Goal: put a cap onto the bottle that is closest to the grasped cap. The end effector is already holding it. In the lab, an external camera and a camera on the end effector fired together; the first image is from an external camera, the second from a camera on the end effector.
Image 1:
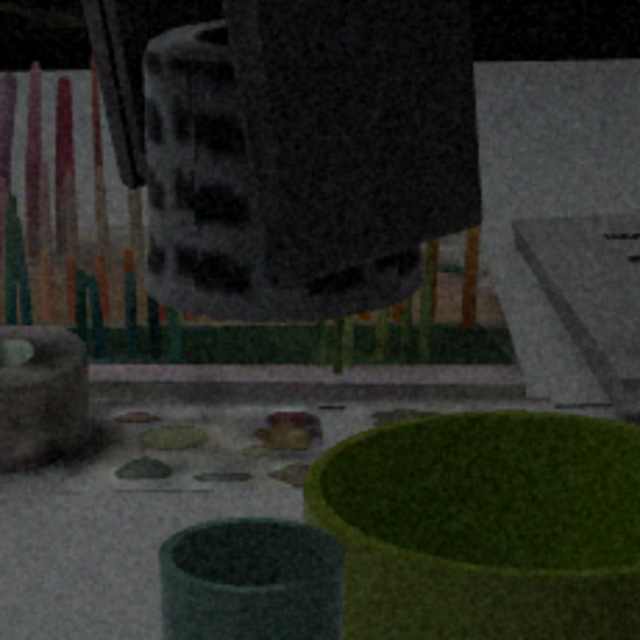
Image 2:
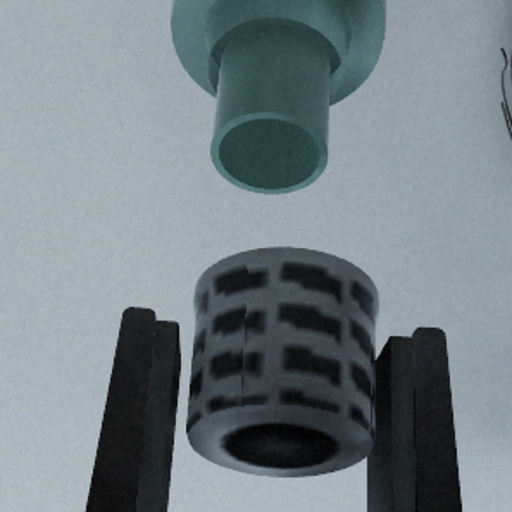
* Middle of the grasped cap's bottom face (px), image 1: (283, 280)
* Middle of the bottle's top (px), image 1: (250, 552)
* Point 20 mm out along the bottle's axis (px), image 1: (249, 374)
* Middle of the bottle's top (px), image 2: (269, 155)
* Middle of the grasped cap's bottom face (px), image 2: (286, 301)
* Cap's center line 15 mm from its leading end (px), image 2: (282, 392)
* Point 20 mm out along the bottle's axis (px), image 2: (262, 250)
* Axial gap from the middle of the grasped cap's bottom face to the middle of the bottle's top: 30 mm
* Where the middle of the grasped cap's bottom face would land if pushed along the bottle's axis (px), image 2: (293, 149)
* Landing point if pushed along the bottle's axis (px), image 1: (282, 562)
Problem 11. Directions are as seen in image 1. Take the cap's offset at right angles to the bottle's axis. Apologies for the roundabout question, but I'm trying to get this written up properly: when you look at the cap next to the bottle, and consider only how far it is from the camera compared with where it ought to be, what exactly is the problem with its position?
It's too close to the camera
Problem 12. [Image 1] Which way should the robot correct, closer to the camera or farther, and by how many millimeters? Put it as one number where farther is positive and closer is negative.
+3 mm
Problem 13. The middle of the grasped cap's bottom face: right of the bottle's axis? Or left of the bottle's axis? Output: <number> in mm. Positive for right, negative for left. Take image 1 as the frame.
3
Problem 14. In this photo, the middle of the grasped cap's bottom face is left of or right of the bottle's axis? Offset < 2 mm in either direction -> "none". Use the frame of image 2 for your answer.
Right
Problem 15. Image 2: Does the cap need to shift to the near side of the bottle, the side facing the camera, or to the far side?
far
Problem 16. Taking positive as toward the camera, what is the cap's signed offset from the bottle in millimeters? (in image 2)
+2 mm
